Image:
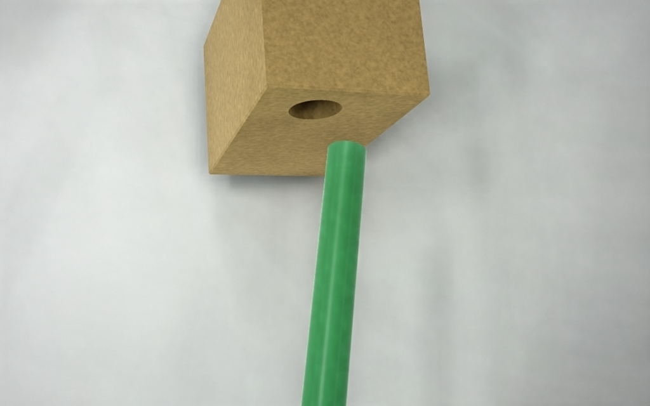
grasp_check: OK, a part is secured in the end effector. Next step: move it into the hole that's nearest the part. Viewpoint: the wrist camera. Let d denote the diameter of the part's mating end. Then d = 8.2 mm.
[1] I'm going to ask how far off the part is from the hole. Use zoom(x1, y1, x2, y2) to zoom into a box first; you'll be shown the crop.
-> zoom(200, 0, 470, 270)
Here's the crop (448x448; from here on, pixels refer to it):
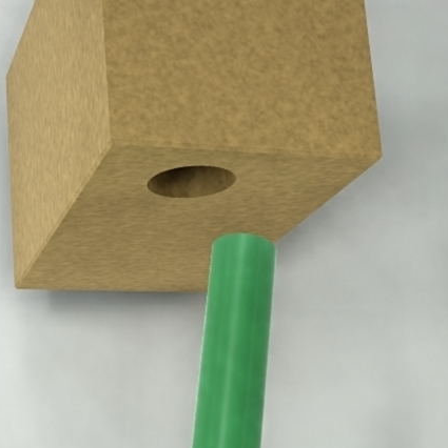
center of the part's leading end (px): (244, 248)
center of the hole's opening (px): (191, 182)
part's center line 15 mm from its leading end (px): (233, 360)
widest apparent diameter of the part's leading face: 65 px
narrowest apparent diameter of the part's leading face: 30 px
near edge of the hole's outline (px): (189, 166)
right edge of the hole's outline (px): (236, 178)
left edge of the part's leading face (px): (212, 246)
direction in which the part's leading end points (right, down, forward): [0.10, -0.91, 0.39]
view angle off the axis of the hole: 70°
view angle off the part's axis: 62°
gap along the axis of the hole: 12.0 mm
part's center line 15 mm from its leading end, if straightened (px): (254, 367)
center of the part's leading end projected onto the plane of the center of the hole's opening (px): (236, 157)

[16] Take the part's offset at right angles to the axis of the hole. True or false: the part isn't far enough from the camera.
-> True

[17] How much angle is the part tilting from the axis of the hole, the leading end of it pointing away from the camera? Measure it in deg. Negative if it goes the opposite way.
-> 11

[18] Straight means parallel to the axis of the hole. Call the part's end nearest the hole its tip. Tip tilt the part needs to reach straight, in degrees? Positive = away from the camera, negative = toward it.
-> -11°
